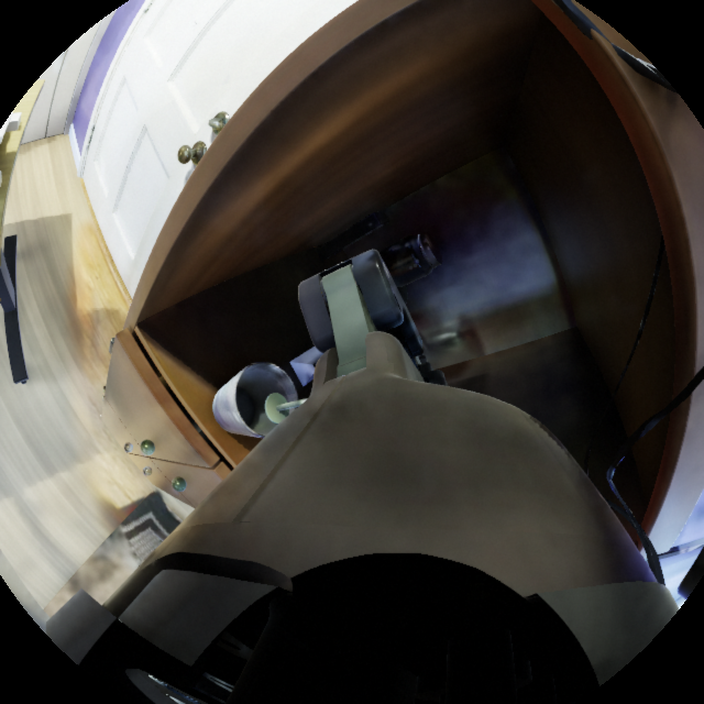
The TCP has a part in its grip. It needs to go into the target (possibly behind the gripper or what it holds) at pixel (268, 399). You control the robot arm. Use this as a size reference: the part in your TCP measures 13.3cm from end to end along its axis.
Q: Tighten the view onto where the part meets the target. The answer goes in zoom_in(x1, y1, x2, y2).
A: zoom_in(140, 310, 320, 490)
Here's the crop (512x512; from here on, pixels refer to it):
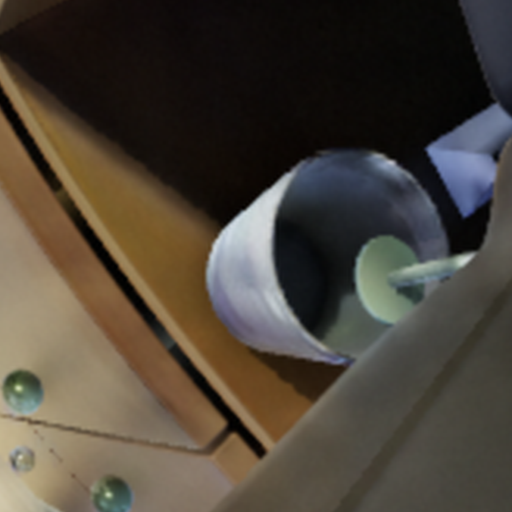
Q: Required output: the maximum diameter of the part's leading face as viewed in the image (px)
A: 89 px
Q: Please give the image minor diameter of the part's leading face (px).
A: 64 px
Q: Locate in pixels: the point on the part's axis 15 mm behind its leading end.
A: (423, 272)
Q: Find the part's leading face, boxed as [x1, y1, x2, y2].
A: [354, 237, 420, 324]
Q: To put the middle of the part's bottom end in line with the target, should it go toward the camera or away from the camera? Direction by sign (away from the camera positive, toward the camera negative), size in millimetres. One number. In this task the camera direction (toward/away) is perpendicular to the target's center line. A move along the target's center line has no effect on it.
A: 1.6
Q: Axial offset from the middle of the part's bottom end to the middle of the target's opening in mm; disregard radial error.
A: 9.8 mm
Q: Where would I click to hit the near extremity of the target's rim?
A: (277, 276)
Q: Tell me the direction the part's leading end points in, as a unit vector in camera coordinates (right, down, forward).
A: [-0.82, 0.27, 0.50]
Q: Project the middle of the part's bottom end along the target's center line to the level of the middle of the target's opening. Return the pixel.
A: (370, 285)
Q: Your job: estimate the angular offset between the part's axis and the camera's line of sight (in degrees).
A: 42°
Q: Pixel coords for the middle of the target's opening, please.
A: (366, 254)
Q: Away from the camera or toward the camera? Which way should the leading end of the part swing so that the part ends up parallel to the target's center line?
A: Away
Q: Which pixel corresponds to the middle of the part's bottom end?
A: (388, 280)
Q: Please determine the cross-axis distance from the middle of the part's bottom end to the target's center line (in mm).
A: 9.3 mm
